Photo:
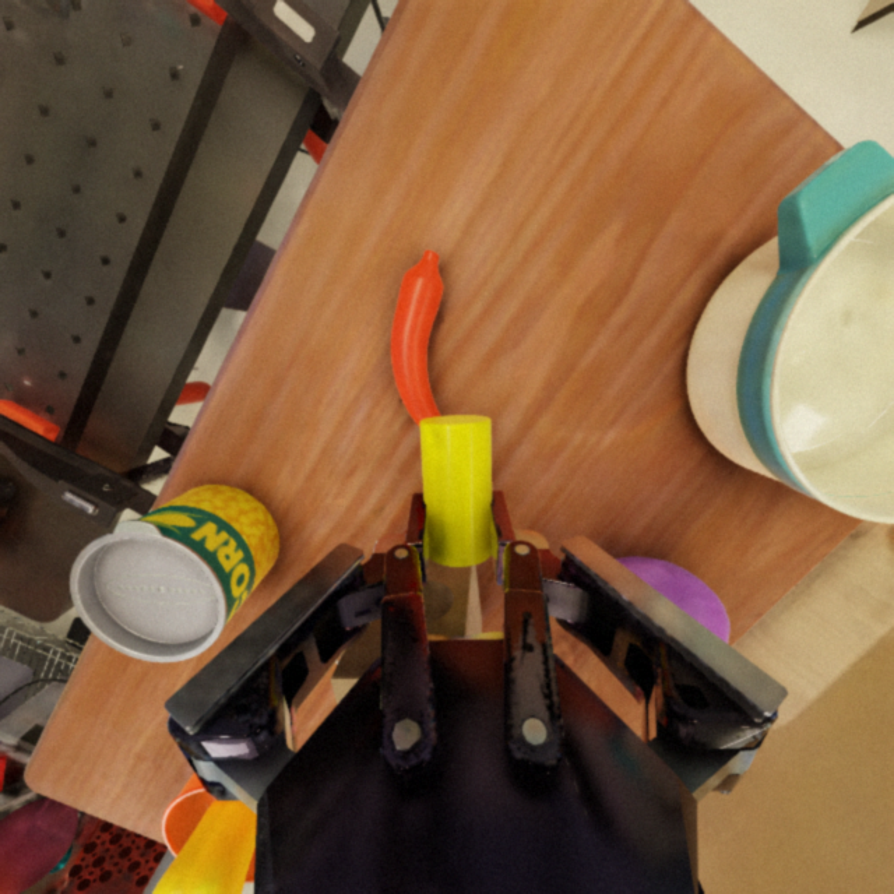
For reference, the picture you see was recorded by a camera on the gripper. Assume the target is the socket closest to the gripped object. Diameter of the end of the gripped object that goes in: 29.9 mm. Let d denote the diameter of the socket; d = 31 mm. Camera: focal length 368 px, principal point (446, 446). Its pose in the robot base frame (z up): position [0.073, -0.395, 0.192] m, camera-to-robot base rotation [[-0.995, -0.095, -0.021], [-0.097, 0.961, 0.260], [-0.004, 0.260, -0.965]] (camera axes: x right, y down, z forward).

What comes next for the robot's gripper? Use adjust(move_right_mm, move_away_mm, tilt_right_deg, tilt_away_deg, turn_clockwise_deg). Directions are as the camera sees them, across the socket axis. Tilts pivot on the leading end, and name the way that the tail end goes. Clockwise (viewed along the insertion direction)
adjust(-21.0, -1.2, -5, -3, 0)

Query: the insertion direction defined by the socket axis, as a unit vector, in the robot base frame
[-0.22, 0.98, 0.00]

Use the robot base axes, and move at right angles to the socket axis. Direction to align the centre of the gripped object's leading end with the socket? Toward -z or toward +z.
+z

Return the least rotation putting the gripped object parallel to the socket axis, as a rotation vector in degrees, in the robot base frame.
[-3, -1, 5]

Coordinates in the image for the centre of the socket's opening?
(420, 601)

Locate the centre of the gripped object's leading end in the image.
(459, 550)

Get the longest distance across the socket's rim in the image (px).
68

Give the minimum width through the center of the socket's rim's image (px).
44

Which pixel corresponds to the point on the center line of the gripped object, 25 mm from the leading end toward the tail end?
(457, 497)

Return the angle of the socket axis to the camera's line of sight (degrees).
53

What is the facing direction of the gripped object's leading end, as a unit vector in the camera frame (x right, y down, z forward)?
[0.04, 0.98, 0.20]

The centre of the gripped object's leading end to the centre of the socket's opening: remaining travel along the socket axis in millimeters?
22 mm

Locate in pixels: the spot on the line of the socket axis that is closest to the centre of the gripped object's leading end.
(413, 559)

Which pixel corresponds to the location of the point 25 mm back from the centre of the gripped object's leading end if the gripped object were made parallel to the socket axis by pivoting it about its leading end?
(453, 499)

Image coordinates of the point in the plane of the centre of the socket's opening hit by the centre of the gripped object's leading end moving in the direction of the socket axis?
(464, 592)
